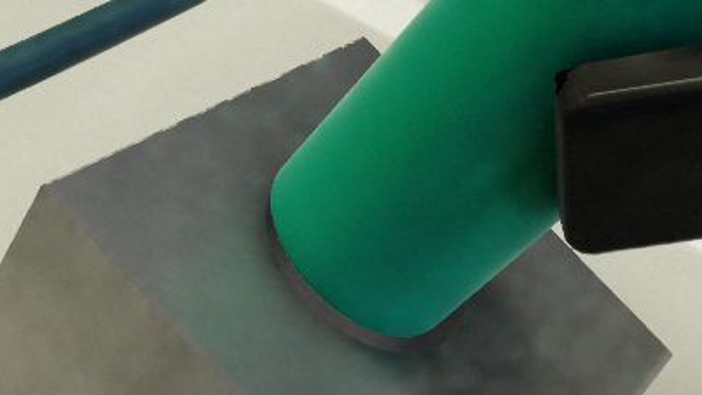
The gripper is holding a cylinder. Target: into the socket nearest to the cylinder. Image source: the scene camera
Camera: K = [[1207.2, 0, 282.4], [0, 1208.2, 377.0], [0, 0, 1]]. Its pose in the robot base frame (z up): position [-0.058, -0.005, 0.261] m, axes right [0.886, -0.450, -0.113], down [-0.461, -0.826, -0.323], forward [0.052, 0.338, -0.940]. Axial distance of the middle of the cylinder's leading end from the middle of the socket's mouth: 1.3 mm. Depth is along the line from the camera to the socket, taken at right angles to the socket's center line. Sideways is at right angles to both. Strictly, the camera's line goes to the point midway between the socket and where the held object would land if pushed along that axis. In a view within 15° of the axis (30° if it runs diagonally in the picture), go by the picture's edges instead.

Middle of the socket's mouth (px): (368, 254)
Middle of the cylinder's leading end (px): (359, 246)
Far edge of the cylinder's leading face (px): (398, 201)
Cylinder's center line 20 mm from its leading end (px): (452, 154)
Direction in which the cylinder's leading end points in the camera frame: [-0.55, 0.51, 0.67]
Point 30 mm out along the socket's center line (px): (498, 106)
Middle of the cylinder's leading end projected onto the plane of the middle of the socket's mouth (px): (354, 251)
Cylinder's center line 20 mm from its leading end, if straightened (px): (442, 149)
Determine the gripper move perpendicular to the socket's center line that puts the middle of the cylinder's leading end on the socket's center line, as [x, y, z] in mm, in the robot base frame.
[1.7, -0.8, -1.4]
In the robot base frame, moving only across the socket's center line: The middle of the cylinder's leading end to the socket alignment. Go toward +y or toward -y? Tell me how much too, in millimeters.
0.8 mm -y
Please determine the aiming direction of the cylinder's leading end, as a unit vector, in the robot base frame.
[-0.68, 0.05, -0.73]
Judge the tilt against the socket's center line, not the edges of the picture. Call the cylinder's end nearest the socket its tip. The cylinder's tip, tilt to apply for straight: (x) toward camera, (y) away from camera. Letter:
y
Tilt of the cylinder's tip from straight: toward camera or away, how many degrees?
Toward, 2°
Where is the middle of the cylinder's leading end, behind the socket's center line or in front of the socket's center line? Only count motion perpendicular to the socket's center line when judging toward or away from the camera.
In front
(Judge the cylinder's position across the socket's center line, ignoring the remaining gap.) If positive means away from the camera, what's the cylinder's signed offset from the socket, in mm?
-1.5 mm
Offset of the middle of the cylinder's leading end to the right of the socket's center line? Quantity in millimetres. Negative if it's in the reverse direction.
-1.7
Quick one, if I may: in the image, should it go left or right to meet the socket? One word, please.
right
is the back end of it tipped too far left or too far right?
right
